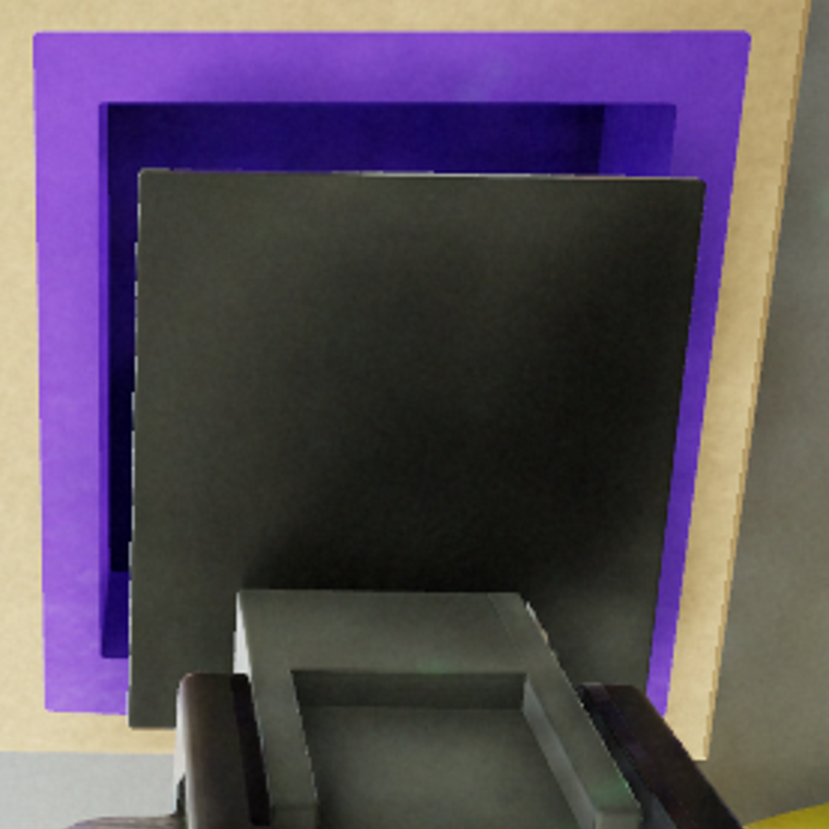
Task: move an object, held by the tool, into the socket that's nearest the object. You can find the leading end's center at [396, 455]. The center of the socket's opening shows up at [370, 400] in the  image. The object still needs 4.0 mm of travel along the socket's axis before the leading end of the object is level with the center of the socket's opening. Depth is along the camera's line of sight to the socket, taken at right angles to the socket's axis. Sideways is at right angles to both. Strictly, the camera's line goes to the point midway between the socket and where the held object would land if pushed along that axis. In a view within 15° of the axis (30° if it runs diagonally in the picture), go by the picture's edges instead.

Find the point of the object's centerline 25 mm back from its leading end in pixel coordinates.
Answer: [433, 532]
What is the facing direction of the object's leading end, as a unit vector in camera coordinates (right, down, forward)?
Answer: [0.01, -0.39, 0.92]
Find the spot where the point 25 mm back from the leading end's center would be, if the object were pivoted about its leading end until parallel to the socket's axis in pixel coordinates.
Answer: [427, 524]
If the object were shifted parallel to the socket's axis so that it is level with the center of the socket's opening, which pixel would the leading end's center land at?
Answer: [391, 445]
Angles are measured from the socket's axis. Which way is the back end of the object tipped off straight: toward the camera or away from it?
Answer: The back end is tipped away from the camera.
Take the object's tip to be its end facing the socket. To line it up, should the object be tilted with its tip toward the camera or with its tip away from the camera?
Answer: Tilt it 2° with its tip away from the camera.
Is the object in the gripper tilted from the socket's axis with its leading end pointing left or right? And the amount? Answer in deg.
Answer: 1 degree left
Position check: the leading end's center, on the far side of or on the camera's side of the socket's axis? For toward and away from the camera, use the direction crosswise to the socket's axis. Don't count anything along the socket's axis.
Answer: far side
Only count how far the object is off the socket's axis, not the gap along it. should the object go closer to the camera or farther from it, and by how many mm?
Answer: closer to the camera, 5.8 mm
